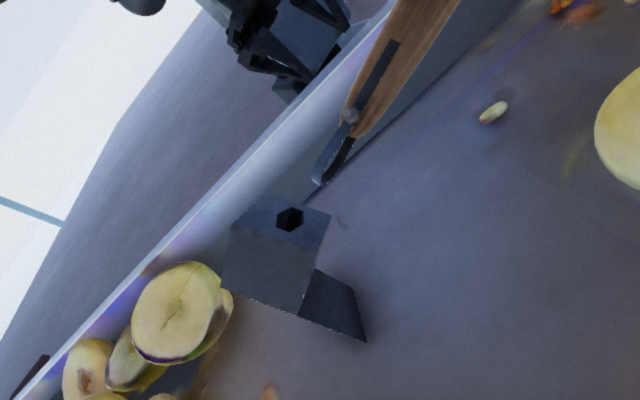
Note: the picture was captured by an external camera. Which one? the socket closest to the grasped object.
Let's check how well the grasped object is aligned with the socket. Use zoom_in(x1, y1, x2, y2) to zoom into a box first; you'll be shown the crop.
zoom_in(190, 20, 510, 340)
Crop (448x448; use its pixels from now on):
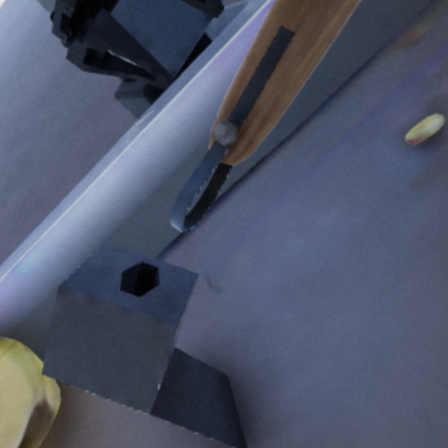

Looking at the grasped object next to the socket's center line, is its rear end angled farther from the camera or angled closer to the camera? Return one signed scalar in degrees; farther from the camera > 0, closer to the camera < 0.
+5

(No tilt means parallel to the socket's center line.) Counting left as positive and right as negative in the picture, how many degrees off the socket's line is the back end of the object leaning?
-14°

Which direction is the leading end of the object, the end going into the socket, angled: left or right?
left

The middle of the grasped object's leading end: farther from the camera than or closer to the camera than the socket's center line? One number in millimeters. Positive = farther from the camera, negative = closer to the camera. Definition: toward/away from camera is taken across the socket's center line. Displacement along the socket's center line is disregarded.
-6

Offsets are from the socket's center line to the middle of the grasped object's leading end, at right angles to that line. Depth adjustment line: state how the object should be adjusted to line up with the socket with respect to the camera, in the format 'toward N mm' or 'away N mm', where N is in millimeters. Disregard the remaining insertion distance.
away 6 mm

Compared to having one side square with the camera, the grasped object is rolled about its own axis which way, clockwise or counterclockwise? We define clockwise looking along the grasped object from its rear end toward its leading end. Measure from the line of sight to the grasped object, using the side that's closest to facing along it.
clockwise

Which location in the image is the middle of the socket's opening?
(140, 278)

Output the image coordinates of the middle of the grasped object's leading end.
(179, 229)

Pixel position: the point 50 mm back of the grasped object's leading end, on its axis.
(275, 69)

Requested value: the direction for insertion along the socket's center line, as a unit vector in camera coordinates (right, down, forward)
[-0.27, 0.88, 0.39]

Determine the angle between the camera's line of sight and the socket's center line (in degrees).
63 degrees

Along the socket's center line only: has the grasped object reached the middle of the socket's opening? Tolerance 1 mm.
no

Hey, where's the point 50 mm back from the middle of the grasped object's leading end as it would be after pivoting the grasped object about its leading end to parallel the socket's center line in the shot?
(232, 47)

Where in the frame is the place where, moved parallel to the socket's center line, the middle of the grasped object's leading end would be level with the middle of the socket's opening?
(160, 292)
